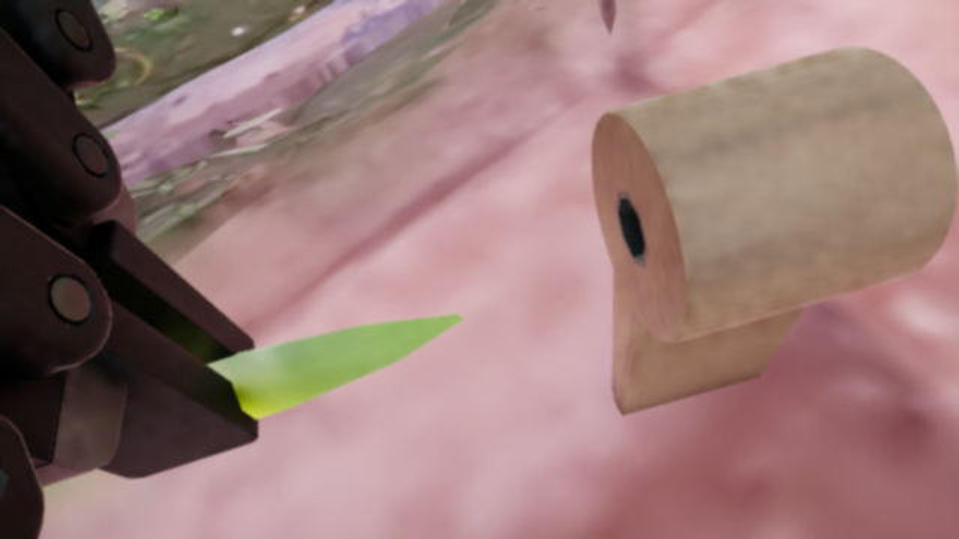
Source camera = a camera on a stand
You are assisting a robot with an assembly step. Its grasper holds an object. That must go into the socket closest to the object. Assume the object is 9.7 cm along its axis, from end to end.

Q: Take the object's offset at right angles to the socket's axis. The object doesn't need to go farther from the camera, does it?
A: Yes, it does.
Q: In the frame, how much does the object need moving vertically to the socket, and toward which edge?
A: 6.9 mm, toward the top edge
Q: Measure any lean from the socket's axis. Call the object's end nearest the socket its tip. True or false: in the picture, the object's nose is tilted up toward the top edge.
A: True
